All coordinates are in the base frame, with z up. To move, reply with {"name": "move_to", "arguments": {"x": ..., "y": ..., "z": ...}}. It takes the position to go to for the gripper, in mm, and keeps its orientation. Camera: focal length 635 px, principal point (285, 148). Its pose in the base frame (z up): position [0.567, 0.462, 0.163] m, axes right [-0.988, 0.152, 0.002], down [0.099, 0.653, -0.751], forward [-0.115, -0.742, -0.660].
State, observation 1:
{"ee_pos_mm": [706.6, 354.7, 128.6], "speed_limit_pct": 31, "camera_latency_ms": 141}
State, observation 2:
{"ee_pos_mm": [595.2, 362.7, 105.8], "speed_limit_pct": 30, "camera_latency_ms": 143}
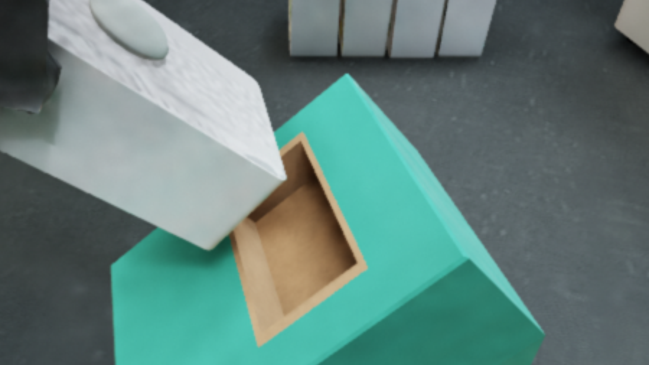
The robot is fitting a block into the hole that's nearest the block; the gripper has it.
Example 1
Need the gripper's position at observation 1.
[706.6, 354.7, 128.6]
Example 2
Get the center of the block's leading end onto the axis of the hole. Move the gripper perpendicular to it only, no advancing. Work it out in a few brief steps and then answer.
Now at [595.2, 362.7, 105.8]
Move by [-1.9, 14.9, 1.5]
x: 595.2 - 1.9 = 593.3
y: 362.7 + 14.9 = 377.6
z: 105.8 + 1.5 = 107.3
So: {"name": "move_to", "arguments": {"x": 593.3, "y": 377.6, "z": 107.3}}
